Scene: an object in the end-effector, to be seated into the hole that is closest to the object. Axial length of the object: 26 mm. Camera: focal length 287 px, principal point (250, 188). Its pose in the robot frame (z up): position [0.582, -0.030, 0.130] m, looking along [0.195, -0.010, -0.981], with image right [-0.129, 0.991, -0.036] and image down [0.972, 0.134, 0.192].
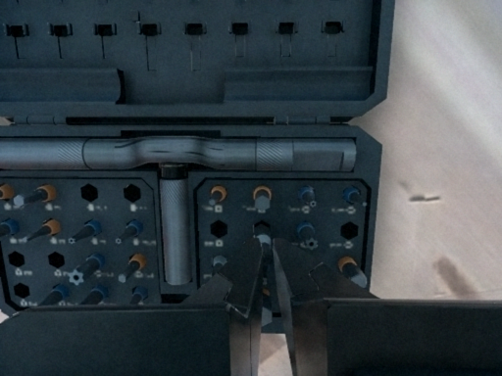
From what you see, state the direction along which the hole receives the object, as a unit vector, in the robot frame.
[0.00, 0.00, -1.00]

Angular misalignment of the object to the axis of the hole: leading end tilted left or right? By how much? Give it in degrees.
3.9° left

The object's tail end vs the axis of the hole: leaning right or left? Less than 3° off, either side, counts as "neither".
right

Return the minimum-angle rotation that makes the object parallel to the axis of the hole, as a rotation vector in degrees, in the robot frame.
[5, -4, 0]

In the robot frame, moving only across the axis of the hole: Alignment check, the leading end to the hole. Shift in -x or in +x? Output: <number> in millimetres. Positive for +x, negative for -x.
-0.6

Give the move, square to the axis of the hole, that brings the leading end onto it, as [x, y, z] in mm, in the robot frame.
[-0.6, 0.3, 0.0]

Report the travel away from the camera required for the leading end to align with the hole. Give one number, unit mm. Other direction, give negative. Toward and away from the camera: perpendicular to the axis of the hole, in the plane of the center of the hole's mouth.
-0.5

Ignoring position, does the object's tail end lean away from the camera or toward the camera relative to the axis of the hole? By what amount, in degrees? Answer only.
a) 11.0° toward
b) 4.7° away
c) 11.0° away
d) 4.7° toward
b
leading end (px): (261, 231)
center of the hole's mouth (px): (262, 229)
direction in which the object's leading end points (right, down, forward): [-0.03, -0.27, 0.96]
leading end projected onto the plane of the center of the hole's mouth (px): (261, 230)
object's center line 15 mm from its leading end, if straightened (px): (261, 245)
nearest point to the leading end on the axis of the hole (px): (262, 230)
